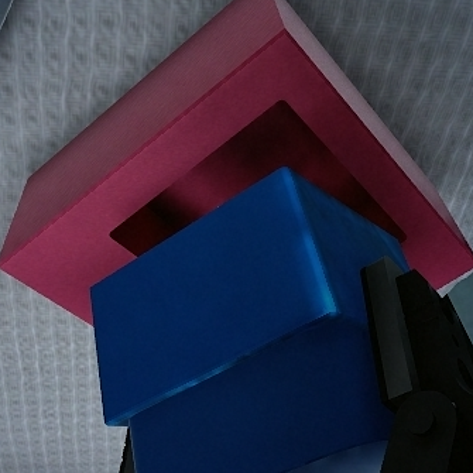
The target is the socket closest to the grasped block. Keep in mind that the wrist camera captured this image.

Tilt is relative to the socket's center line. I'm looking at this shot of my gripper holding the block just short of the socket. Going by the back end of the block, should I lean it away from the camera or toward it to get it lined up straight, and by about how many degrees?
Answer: Toward the camera, 22°
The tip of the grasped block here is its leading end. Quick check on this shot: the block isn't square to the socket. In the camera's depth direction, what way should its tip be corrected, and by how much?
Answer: Away from the camera, 22°
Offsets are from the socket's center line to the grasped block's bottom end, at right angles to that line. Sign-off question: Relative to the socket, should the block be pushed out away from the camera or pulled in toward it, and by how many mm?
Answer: Out away from the camera, 7.1 mm
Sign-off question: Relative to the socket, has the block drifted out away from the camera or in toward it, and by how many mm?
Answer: In toward the camera, 7.1 mm
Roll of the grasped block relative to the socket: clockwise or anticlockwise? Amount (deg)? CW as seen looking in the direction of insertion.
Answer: anticlockwise, 1 degree
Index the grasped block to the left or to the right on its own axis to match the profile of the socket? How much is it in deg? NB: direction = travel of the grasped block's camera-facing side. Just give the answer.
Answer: right, 1 degree
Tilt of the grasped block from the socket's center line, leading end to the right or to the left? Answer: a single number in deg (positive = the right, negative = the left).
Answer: -6
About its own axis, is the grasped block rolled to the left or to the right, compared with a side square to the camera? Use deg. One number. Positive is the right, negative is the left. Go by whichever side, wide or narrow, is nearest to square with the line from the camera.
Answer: -30
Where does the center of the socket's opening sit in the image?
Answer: (264, 236)
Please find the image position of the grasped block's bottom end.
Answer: (254, 263)
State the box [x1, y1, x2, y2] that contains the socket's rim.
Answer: [106, 97, 409, 339]
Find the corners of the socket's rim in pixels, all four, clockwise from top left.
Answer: (106, 234), (282, 97), (409, 237), (250, 339)
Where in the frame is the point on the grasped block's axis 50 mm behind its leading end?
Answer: (304, 445)
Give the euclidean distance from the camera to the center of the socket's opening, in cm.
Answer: 19.0 cm
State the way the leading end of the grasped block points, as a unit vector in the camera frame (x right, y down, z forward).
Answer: [-0.25, -0.82, 0.51]
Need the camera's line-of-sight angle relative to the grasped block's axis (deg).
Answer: 65 degrees
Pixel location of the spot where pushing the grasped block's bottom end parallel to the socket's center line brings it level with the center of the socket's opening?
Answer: (248, 220)
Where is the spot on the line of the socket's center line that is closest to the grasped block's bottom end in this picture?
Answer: (271, 278)
